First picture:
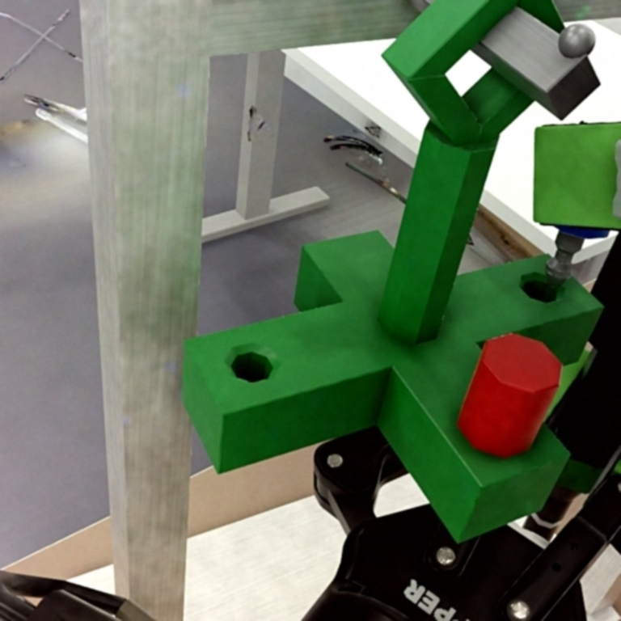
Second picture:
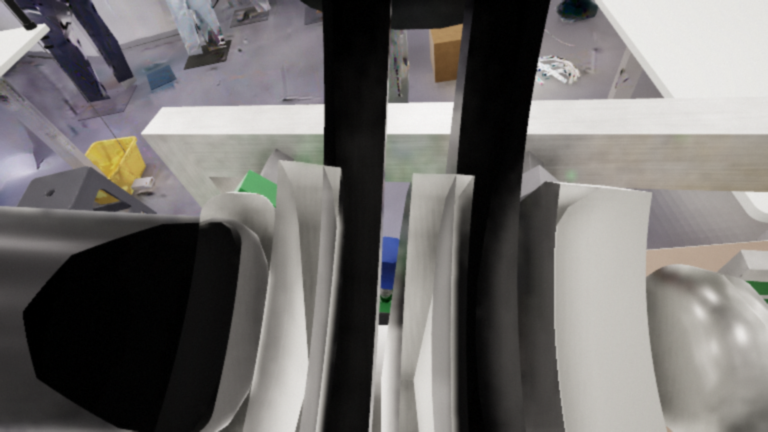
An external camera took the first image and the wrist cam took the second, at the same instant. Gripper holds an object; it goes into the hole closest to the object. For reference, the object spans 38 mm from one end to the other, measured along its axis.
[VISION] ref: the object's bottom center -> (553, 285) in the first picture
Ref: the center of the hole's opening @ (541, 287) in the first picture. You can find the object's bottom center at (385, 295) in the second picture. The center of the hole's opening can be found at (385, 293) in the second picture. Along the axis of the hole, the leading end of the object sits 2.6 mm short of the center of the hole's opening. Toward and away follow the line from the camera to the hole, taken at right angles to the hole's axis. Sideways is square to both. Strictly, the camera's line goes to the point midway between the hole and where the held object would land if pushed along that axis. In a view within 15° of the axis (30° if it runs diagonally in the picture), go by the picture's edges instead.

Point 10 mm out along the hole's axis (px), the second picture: (382, 284)
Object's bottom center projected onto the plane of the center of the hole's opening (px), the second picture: (385, 297)
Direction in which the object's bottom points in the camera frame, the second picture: [-0.04, 0.72, 0.70]

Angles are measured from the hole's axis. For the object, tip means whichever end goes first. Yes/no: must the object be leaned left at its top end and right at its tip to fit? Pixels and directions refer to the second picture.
yes

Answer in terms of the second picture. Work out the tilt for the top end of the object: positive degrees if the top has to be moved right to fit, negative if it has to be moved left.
-12°
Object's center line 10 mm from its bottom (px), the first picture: (565, 251)
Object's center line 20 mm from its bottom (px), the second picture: (386, 272)
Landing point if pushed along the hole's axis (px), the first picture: (550, 292)

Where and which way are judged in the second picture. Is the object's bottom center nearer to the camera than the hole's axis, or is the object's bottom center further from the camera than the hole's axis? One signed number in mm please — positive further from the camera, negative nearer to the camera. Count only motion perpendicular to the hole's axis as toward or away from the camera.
-2.6
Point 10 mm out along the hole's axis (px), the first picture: (553, 257)

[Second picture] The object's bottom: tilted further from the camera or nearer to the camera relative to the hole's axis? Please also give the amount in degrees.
5 degrees nearer

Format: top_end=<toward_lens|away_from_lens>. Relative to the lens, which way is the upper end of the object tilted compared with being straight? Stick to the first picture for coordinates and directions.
top_end=away_from_lens

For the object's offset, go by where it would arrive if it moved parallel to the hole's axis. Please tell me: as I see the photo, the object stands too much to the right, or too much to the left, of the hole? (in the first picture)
Too much to the right

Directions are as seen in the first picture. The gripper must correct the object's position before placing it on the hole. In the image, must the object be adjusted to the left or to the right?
To the left
